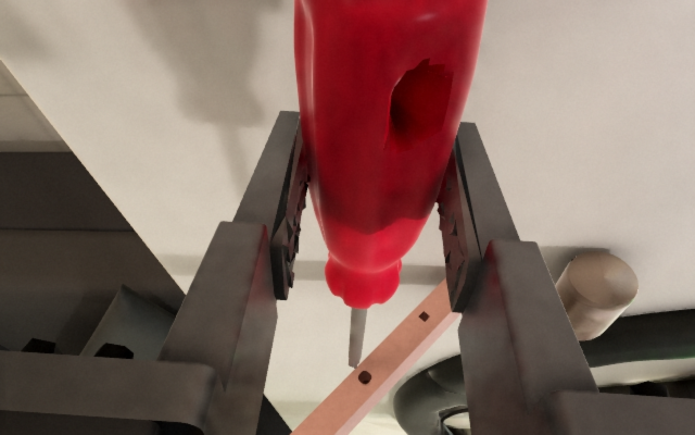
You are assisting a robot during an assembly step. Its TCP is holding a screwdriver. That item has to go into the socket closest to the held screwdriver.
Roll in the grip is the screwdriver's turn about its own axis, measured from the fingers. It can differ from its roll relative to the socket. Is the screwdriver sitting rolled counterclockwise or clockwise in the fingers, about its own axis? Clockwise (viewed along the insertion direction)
clockwise
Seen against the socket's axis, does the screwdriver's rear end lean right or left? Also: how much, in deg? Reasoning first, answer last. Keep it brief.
Leading end at (353, 366)
50 mm back along its center line: (357, 328)
If it were straight, that would be at (344, 325)
The difference has a component of 12.3 px right
At about 2.54 px/mm, that's 12.3 / 2.54 = 4.8 mm
Its rear end leans asin(4.8 / 50) = 6° that way, so its leading end points left
=> right, 6°
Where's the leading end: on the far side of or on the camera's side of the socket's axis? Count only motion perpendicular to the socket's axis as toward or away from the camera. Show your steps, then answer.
Leading end at (353, 366), socket at (364, 377)
Gap along the axis ≈ 6.3 mm
Pushed straight in, it lands at (354, 370)
Its miss has a component of 8.7 px away from the camera
Scale that way ≈ 2.05 px/mm
Offset = 8.7 / 2.05 = 4.2 mm
=> far side
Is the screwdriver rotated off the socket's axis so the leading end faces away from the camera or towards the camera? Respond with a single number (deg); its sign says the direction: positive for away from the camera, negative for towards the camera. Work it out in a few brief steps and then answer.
If it were straight, the screwdriver would be seen about 19° from end-on
It's seen about 17° from end-on
Its rear end leans 19 - 17 = 2° towards the camera, so its leading end points away from the camera
=> 2
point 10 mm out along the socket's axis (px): (363, 370)
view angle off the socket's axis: 17°
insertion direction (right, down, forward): [0.08, 0.58, 0.81]
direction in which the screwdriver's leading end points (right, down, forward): [-0.02, 0.56, 0.83]
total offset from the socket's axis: 6.0 mm
